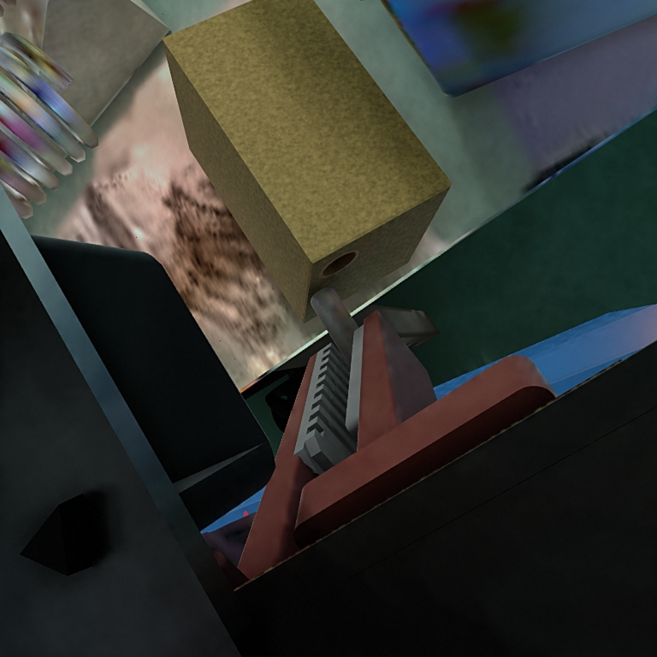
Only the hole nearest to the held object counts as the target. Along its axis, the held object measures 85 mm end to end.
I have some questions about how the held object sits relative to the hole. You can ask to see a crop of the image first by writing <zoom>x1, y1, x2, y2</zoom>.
<zoom>210, 190, 380, 360</zoom>
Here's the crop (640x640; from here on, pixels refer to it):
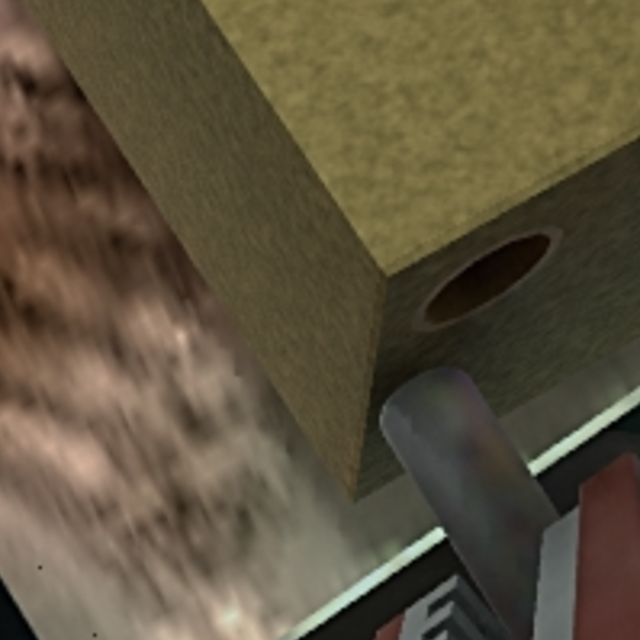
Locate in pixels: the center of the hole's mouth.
(487, 279)
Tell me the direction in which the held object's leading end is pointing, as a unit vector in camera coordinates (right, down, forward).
[-0.55, -0.81, 0.19]
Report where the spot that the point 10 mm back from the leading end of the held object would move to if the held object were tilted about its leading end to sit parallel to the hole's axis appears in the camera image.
(498, 515)
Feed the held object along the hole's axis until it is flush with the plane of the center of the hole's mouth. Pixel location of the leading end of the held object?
(404, 373)
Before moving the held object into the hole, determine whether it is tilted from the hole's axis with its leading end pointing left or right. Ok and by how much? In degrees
Left, 1°
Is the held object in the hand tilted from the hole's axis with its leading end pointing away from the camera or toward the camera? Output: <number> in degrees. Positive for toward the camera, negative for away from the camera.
0
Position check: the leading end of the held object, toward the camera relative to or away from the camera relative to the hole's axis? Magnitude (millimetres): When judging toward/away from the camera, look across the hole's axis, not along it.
Away, 7.1 mm
